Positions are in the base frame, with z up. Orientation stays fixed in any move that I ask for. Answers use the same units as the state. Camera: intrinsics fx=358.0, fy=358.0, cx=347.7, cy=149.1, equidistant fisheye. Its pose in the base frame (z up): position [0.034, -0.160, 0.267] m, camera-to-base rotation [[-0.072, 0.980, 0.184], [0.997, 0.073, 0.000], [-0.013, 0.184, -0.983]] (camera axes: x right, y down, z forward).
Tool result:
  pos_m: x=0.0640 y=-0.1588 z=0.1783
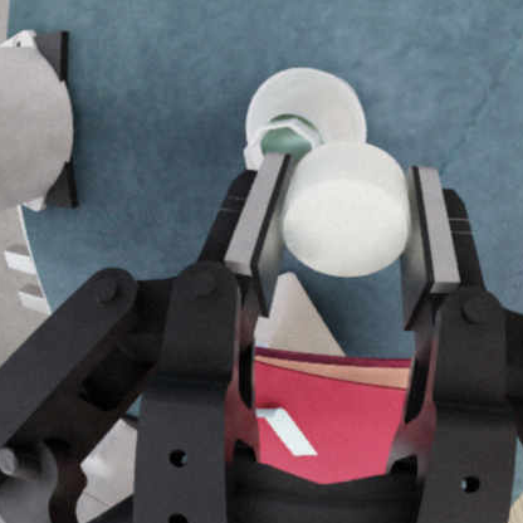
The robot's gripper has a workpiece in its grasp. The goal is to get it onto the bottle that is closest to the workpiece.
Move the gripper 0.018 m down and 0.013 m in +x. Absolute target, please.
x=0.0770 y=-0.1588 z=0.1603
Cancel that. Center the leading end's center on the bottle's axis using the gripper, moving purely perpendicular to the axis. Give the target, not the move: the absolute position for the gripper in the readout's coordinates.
x=0.0616 y=-0.1813 z=0.1783
